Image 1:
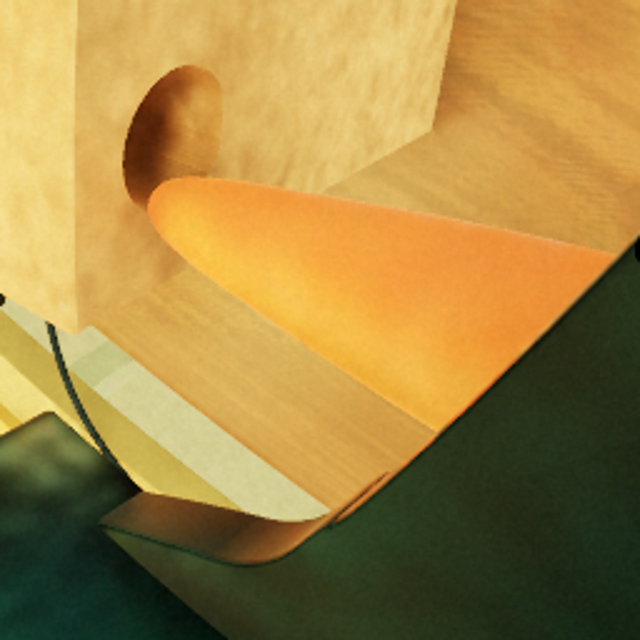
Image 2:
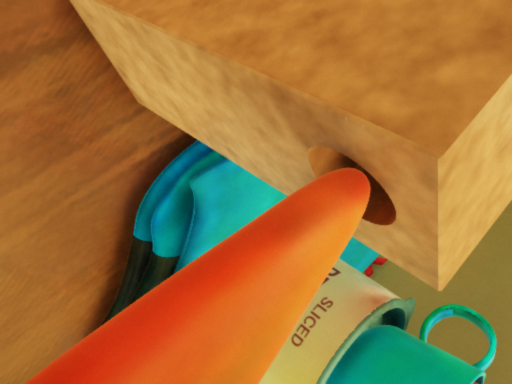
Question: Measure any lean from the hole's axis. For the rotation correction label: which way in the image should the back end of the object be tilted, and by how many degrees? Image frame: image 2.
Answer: Right, 3°
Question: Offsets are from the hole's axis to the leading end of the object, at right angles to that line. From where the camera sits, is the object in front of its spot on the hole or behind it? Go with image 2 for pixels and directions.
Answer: in front
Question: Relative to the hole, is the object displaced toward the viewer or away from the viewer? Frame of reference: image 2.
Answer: Toward the viewer
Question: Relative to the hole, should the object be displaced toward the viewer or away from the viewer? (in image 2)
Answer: Away from the viewer
